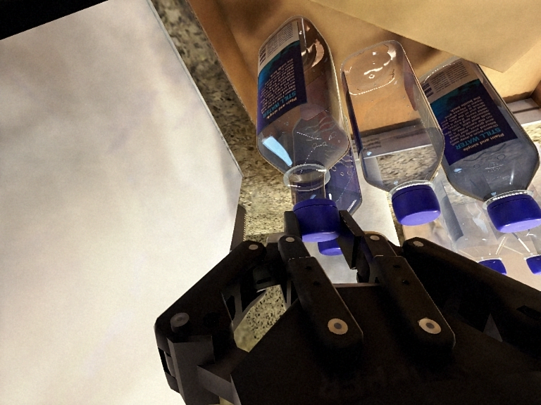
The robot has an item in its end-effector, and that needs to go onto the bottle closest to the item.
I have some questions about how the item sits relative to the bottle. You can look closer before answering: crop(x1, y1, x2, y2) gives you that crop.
crop(270, 150, 370, 250)
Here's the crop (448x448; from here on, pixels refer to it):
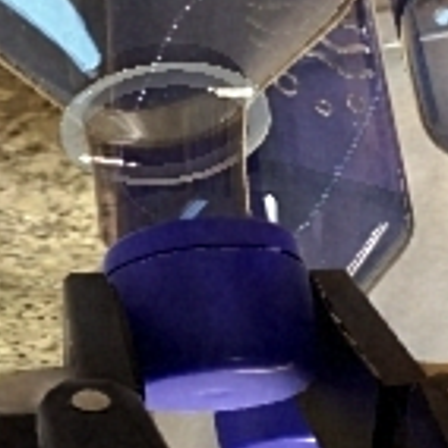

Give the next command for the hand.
Tilt the item's rear end 8° closer to the camera, pivoting on its leading end. Shift the item 3 mm left. Then guide it straight on.
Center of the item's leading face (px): (198, 250)
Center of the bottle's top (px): (174, 229)
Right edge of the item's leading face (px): (299, 241)
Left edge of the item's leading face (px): (101, 260)
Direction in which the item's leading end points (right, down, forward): [-0.03, -0.93, 0.36]
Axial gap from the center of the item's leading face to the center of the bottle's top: 4 mm
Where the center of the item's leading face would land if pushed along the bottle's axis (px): (196, 226)
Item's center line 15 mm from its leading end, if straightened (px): (208, 342)
